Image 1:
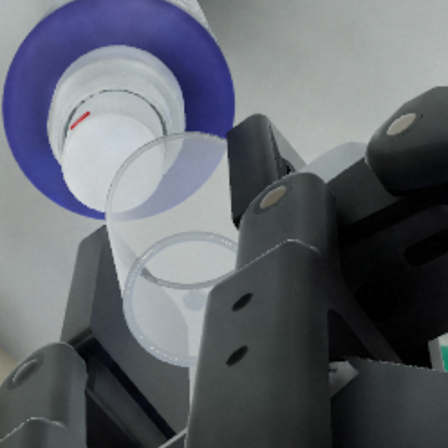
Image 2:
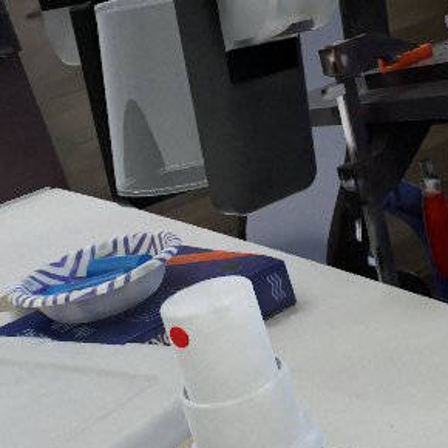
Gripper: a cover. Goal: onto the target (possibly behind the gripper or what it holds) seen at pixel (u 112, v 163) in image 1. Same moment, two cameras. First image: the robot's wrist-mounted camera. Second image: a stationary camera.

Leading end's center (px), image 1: (188, 210)
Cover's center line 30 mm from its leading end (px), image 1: (195, 296)
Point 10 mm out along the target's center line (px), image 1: (111, 177)
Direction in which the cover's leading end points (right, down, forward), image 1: [-0.05, -0.16, 0.99]
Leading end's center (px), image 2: (185, 178)
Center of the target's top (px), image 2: (204, 293)
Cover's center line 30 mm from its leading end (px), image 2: (149, 5)
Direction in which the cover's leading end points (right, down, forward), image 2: [0.17, 0.90, 0.40]
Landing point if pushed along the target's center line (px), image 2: (214, 270)
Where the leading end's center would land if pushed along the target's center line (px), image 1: (184, 181)

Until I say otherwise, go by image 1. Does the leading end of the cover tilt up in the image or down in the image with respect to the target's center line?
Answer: Up

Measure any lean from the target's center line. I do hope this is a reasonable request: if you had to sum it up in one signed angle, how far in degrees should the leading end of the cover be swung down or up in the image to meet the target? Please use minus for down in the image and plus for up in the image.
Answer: -6.4°

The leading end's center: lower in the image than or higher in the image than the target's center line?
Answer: Lower

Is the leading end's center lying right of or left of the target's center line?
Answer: Right

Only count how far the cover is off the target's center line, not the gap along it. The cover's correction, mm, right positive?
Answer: -12.3 mm

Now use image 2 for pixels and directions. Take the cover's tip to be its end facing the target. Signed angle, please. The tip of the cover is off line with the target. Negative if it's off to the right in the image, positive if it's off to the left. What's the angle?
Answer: 6.4°

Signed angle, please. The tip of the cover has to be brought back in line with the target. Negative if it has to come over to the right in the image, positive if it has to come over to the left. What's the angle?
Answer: -6.4°
